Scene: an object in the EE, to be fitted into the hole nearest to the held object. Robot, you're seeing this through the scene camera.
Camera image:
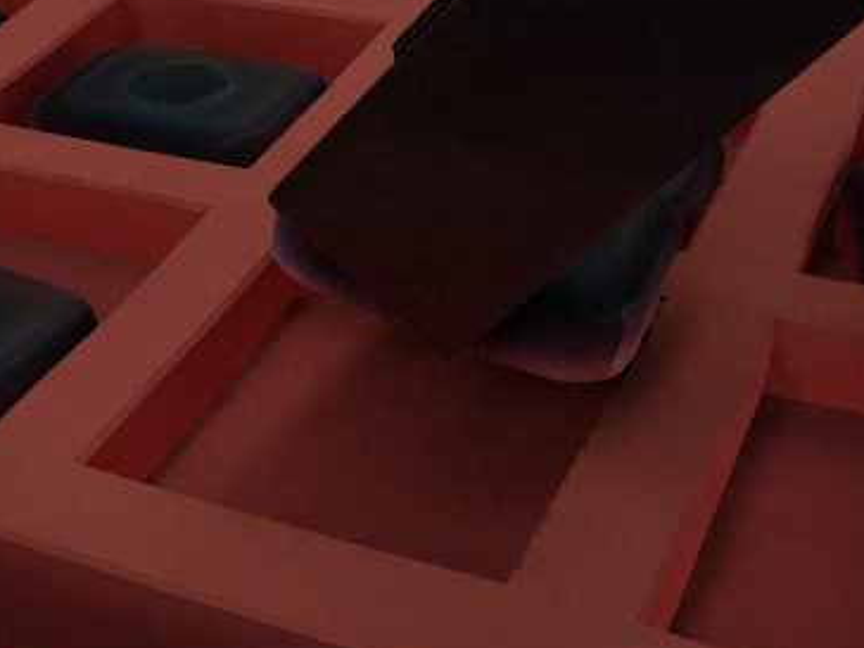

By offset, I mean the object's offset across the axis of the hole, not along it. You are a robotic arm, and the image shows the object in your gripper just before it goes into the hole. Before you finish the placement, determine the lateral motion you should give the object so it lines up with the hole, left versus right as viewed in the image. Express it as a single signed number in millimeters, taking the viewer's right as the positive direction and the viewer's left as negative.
-10.0 mm
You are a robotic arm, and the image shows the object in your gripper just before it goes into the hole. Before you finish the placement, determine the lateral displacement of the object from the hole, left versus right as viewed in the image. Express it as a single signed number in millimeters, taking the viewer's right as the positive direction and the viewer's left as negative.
+10.0 mm
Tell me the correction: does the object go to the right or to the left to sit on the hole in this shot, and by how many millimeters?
To the left, 10.0 millimeters
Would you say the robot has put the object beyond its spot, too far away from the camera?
Yes
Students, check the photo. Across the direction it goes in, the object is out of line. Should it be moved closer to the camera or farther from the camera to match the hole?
Closer
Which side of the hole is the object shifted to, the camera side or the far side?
The far side, 12.4 mm.
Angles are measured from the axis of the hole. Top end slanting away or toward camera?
toward
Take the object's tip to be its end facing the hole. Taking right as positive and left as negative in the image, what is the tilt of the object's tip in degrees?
-11.0°
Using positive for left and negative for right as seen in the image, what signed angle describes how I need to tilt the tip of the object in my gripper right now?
-11.0°
